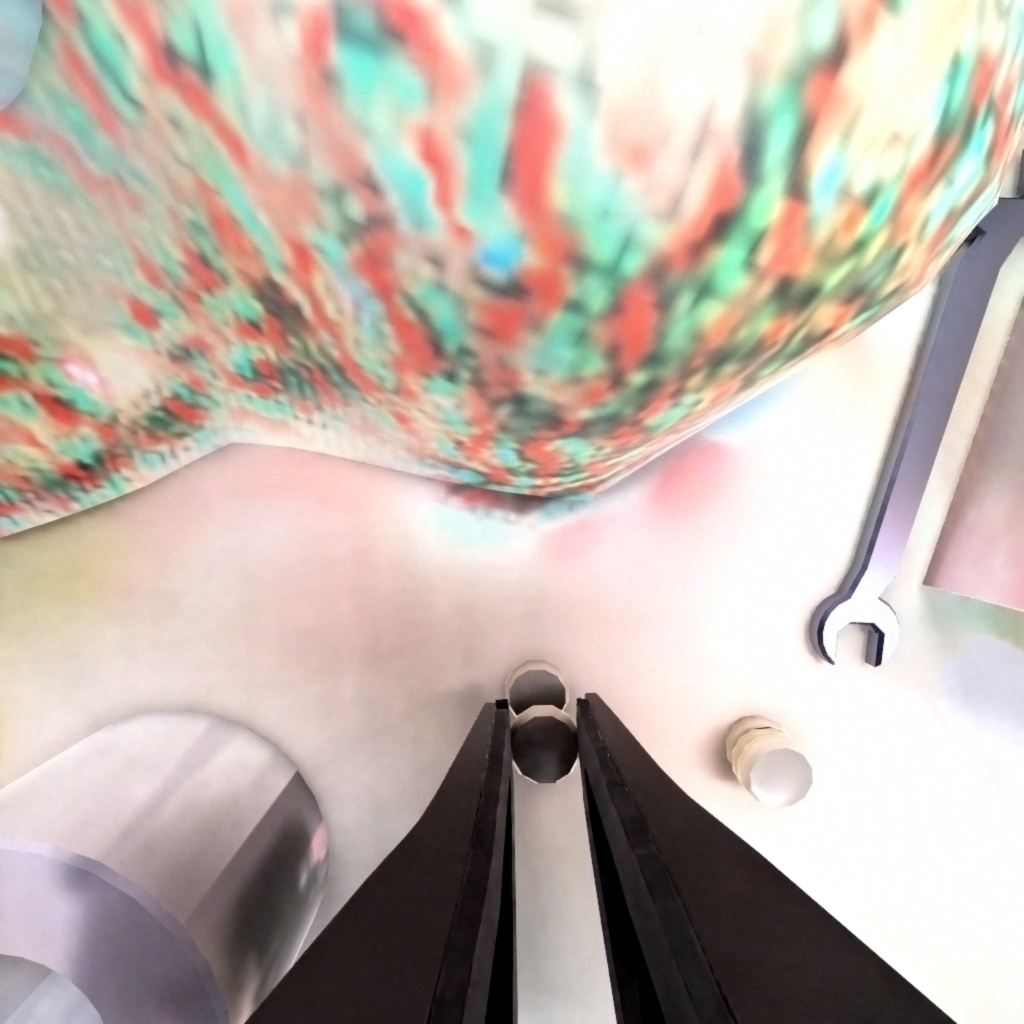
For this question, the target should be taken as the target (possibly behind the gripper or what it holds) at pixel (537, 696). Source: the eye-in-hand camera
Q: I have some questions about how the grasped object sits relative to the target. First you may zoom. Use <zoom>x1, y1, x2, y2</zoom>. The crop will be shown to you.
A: <zoom>450, 630, 650, 830</zoom>
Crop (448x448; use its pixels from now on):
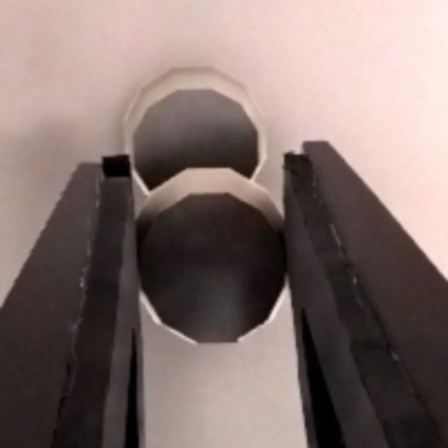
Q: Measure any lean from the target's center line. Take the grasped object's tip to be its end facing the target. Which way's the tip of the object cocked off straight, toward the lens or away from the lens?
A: Away
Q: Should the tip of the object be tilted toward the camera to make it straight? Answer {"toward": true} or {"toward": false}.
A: {"toward": true}
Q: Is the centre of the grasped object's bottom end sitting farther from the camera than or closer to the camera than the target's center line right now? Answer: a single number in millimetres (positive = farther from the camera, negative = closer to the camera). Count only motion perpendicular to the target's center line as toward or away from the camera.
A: 5
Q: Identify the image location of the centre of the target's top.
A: [196, 150]
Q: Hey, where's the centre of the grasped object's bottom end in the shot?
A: [209, 244]
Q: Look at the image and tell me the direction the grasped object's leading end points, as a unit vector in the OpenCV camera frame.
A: [0.03, 0.07, 1.00]
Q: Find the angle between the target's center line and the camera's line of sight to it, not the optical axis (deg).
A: 29
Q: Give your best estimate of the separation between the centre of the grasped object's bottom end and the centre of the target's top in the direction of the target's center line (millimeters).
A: 9
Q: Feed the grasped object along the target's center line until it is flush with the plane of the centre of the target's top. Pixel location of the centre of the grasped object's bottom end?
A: [204, 195]
